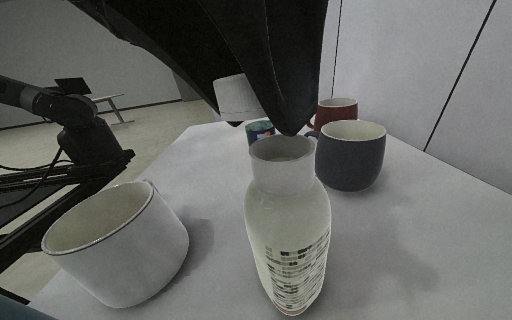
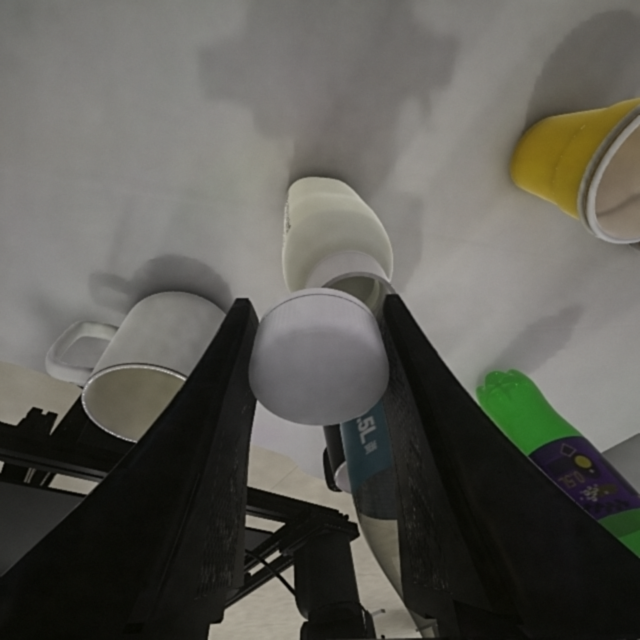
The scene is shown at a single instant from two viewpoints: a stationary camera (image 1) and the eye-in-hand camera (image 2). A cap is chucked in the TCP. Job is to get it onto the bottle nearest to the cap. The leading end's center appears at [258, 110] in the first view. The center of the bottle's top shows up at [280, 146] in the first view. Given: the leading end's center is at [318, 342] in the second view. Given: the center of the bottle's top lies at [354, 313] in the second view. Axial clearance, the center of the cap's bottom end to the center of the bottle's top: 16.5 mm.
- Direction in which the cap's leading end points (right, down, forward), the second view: [-0.02, -0.54, 0.84]
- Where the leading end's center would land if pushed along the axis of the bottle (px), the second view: [314, 314]
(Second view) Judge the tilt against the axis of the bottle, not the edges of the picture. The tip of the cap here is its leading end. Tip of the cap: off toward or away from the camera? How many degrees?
Away, 2°
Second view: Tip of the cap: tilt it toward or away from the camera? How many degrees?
Toward, 2°
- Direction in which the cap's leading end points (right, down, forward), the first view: [0.18, 0.88, 0.45]
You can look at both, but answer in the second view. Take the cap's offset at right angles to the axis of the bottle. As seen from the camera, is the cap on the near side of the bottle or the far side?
near
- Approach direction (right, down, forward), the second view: [-0.10, -0.55, 0.83]
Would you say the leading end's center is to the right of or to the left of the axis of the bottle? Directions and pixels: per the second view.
Left
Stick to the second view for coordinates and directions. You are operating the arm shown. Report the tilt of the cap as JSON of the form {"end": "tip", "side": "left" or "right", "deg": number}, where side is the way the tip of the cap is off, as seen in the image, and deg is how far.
{"end": "tip", "side": "right", "deg": 4}
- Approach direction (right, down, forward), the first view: [0.14, 0.85, 0.51]
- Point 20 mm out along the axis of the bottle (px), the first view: [277, 106]
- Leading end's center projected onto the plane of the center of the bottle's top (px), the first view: [262, 139]
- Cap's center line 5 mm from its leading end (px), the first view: [256, 100]
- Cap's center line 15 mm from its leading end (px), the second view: [319, 375]
